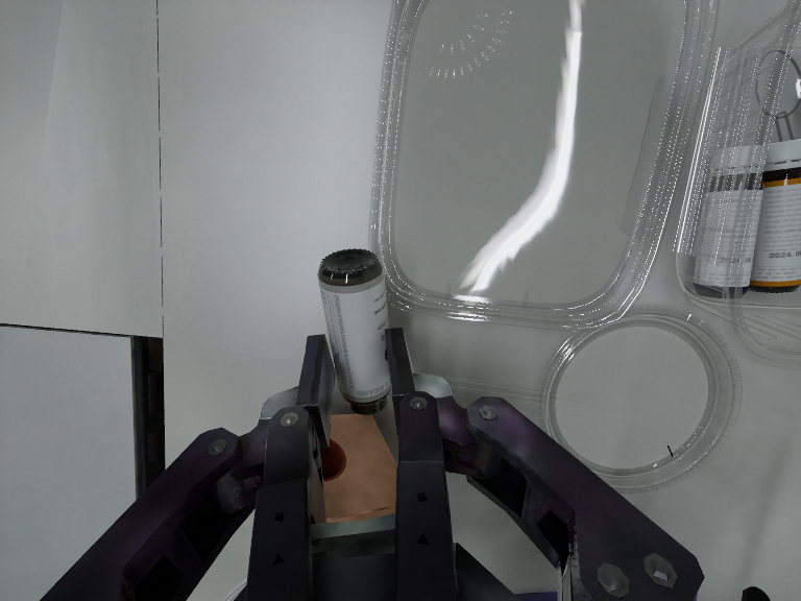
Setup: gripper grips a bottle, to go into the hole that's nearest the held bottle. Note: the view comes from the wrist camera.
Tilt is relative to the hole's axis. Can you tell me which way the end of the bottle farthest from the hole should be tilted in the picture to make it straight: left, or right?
Right
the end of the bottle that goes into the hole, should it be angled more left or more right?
left
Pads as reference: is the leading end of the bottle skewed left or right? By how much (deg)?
0.5° left
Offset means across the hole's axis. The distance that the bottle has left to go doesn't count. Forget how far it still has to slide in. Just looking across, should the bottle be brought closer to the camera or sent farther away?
closer
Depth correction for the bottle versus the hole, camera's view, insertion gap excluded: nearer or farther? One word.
nearer
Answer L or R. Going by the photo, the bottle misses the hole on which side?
R
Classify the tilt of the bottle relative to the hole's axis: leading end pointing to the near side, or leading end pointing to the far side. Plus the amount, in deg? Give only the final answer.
12.4° to the far side
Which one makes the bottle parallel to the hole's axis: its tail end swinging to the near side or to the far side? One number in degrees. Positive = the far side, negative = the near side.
12.4
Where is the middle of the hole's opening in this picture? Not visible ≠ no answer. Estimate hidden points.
(318, 456)
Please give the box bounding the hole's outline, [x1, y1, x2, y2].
[291, 437, 343, 479]
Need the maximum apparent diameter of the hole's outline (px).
52
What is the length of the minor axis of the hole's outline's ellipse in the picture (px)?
41
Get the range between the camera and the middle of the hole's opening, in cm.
20.5 cm
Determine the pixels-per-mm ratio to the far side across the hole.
1.6
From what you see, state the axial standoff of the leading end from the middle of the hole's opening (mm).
38
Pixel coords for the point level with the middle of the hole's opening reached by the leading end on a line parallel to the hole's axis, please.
(344, 459)
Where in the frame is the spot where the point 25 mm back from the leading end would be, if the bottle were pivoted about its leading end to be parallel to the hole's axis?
(386, 354)
